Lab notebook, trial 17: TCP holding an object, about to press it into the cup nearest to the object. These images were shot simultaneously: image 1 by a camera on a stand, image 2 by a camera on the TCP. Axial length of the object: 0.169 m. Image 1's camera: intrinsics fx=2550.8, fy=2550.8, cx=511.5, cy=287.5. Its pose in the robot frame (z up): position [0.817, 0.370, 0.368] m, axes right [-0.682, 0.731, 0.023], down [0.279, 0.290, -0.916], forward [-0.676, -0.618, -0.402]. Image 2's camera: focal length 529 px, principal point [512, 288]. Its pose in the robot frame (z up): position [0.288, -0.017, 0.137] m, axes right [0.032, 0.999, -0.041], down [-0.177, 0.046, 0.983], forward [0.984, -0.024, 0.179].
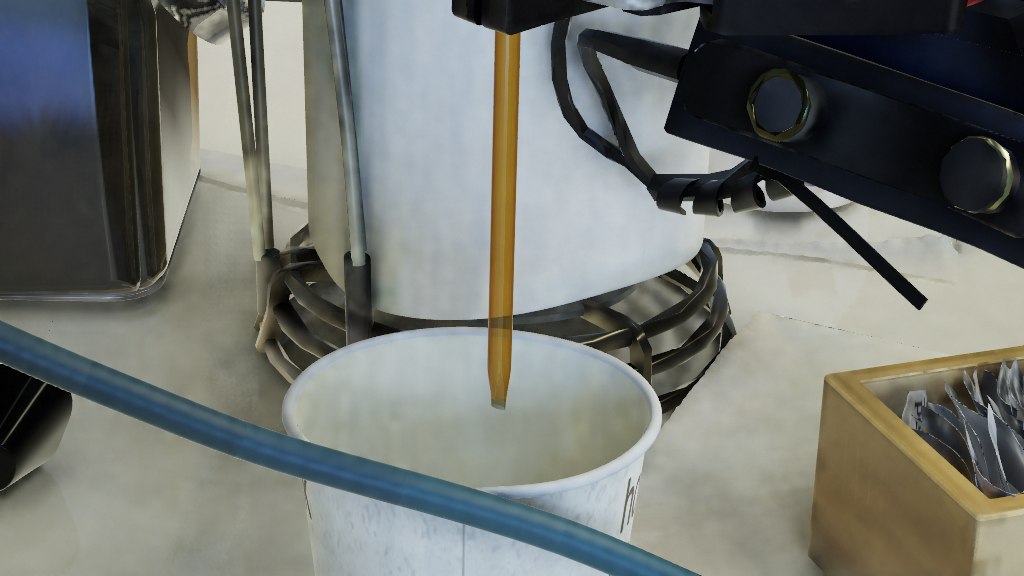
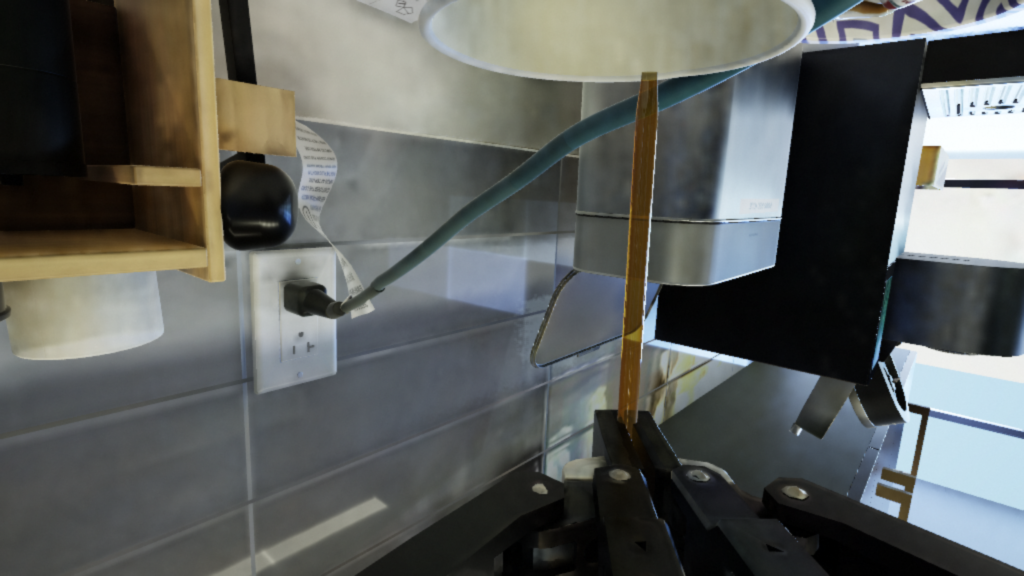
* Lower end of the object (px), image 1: [498, 407]
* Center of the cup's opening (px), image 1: [472, 404]
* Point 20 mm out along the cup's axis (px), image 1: [473, 326]
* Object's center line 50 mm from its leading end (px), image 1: [503, 208]
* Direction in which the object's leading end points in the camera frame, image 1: [-0.02, 0.90, 0.43]
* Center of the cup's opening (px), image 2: [604, 44]
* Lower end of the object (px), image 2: [649, 72]
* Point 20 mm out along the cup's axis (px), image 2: [598, 129]
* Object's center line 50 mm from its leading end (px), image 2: [636, 268]
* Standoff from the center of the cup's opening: 5.1 mm
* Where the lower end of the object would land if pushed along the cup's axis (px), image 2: [651, 50]
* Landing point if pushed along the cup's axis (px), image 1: [497, 427]

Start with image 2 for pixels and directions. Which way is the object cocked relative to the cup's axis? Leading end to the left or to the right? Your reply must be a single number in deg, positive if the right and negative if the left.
-1

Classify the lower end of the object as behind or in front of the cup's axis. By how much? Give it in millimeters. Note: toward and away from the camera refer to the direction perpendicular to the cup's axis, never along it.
Behind, 6.2 mm

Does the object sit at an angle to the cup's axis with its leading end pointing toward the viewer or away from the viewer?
Toward

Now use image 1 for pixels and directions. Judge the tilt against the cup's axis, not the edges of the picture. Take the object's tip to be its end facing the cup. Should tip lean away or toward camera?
toward
